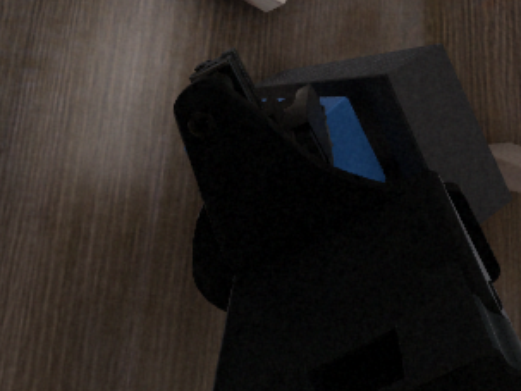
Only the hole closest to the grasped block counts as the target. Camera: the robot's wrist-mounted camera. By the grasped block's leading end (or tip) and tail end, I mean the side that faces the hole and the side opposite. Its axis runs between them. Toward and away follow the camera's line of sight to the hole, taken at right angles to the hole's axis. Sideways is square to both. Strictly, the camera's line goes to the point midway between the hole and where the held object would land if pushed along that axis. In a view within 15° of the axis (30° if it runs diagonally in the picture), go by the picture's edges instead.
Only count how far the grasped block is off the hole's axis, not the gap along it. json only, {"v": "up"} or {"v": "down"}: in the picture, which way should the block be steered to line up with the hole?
{"v": "down"}

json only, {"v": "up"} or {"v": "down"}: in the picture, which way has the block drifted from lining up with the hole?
{"v": "up"}

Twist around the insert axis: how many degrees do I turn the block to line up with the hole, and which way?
7.1°, counterclockwise

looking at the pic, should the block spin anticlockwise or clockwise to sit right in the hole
anticlockwise

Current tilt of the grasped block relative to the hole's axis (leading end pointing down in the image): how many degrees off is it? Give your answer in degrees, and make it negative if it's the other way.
-10.3

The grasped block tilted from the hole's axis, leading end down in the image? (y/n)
no

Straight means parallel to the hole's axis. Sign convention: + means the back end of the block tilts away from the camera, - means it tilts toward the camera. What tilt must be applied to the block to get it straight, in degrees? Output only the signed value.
+11.0
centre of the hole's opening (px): [347, 144]
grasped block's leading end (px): [308, 134]
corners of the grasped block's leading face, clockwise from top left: [244, 98], [347, 94], [388, 179], [278, 165]
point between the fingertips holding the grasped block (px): [306, 164]
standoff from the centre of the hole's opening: 11.9 mm
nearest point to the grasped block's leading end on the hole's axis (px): [319, 160]
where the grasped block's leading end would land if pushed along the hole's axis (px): [337, 118]
